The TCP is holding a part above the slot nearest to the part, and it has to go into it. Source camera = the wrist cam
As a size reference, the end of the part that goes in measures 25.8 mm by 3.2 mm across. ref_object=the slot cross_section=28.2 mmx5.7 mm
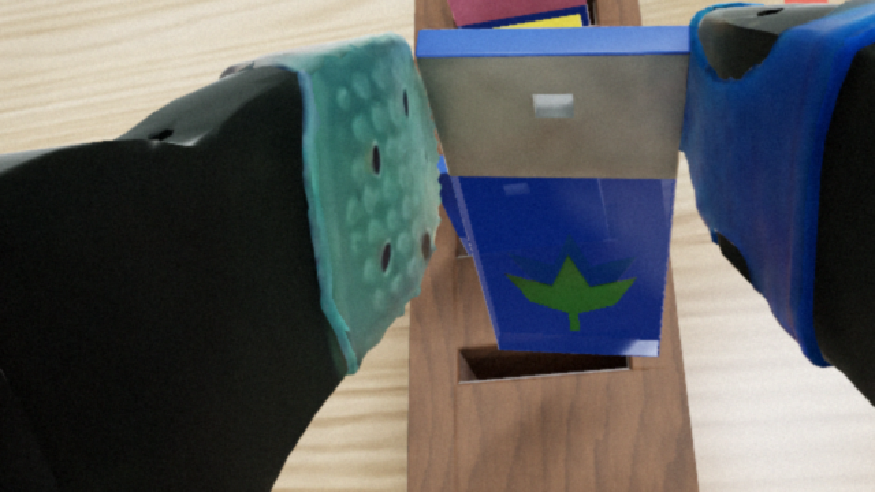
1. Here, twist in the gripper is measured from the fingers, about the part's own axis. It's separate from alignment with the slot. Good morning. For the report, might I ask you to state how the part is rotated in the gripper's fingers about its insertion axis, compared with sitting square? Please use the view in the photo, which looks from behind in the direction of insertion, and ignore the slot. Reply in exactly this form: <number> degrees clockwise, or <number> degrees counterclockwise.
7 degrees clockwise
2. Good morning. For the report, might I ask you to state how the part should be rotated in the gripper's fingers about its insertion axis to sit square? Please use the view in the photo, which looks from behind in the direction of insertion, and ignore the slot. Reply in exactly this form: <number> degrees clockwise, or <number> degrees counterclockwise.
7 degrees counterclockwise
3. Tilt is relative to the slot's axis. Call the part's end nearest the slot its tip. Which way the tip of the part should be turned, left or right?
It should be turned to the right.
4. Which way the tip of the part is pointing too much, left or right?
It points too much to the left.
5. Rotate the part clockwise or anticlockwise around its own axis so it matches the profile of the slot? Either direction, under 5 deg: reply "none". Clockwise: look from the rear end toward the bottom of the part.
Anticlockwise
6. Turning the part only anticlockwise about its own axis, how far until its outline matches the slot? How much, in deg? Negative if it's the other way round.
+6
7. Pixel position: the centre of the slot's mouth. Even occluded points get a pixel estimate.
(540, 357)
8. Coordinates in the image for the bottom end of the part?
(578, 345)
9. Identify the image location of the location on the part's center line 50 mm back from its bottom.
(563, 182)
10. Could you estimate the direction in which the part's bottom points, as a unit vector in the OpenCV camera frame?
[0.16, 0.47, 0.87]
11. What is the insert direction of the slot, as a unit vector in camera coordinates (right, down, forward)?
[0.25, 0.45, 0.86]
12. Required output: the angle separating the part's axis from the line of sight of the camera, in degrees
22 deg
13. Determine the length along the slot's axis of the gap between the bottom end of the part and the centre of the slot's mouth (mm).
4 mm
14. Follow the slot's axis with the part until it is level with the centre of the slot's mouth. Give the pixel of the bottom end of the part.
(581, 353)
